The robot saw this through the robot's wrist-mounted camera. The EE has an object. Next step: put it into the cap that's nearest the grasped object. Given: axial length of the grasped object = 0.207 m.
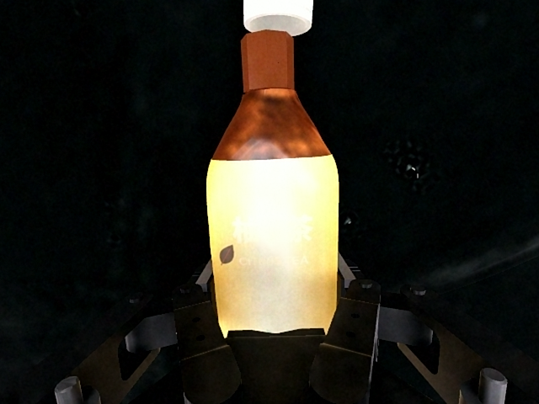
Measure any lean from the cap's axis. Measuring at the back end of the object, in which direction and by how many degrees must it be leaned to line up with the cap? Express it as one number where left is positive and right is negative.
+4°
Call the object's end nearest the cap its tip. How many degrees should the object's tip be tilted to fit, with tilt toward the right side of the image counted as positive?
4°
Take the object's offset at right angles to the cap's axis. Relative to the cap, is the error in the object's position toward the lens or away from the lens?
Away from the lens
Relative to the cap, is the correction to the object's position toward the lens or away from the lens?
Toward the lens
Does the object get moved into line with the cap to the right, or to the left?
right
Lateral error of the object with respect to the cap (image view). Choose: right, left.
Left
